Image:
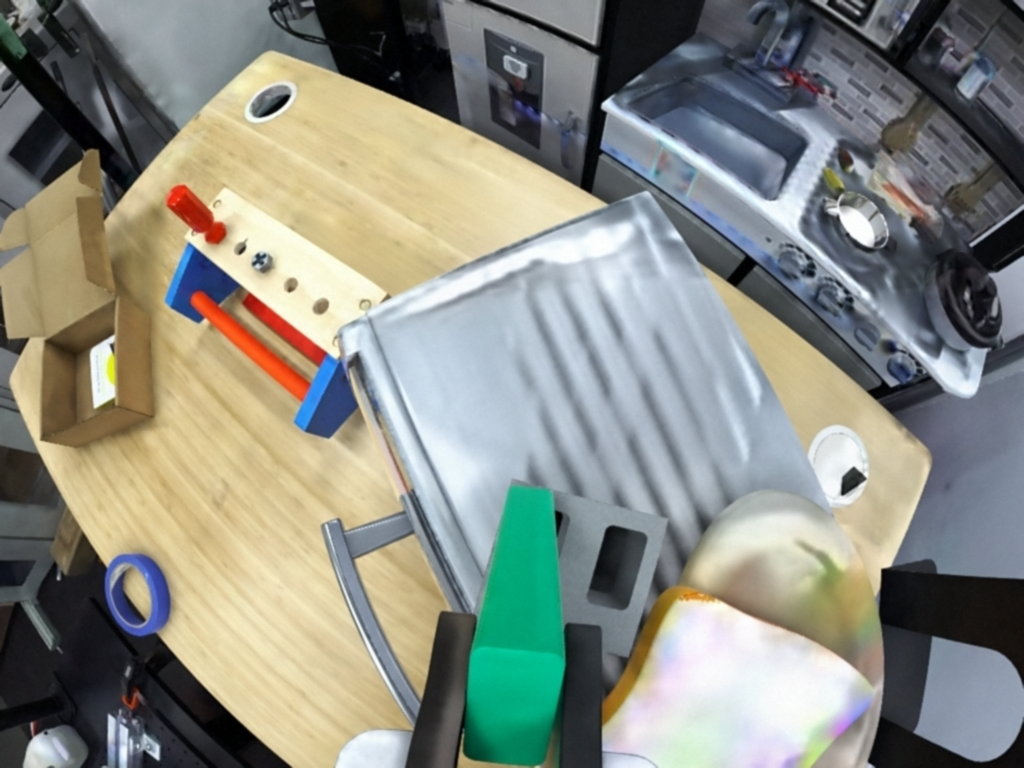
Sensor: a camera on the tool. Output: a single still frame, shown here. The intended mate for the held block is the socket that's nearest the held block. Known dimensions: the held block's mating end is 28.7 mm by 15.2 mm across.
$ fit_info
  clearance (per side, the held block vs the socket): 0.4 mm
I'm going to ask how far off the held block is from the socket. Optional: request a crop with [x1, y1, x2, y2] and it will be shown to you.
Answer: [320, 320, 730, 730]
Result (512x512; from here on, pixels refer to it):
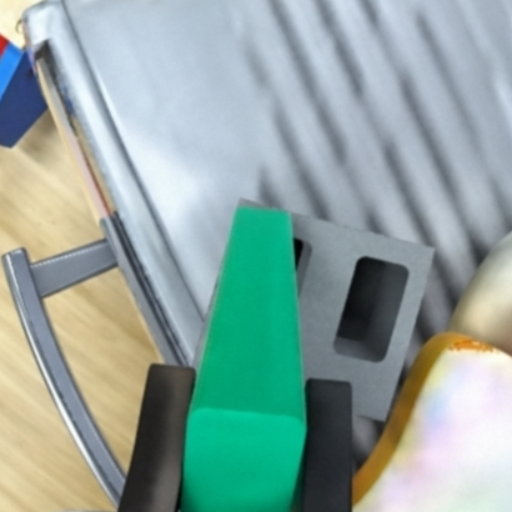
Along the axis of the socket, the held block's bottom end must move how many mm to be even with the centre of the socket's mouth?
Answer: Unclear when looking along the axis: about 0 to 18 mm. A side view would help.
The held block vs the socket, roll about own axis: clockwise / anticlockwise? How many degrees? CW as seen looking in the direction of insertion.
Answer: 9° anticlockwise
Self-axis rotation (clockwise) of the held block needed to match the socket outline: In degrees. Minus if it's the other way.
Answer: 9
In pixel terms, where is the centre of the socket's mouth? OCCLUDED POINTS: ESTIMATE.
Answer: (272, 285)
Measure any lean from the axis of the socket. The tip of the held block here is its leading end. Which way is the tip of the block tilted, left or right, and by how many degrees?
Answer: Right, 2 degrees
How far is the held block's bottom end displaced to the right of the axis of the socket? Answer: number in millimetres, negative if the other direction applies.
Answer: -4.3
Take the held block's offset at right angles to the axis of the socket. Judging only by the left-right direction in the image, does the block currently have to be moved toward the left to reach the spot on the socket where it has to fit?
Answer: No
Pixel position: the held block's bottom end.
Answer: (257, 259)
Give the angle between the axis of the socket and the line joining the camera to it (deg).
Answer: 6
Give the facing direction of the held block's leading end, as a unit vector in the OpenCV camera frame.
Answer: [0.06, -0.08, 1.00]
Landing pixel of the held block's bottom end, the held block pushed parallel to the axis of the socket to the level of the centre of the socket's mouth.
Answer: (257, 257)
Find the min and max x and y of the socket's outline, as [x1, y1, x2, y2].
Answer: [231, 228, 314, 341]
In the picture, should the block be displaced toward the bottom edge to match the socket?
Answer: Yes
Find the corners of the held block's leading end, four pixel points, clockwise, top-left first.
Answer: (234, 205), (292, 211), (279, 309), (224, 303)
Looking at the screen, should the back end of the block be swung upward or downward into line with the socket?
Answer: upward
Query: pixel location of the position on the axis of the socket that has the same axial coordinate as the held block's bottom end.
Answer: (273, 288)
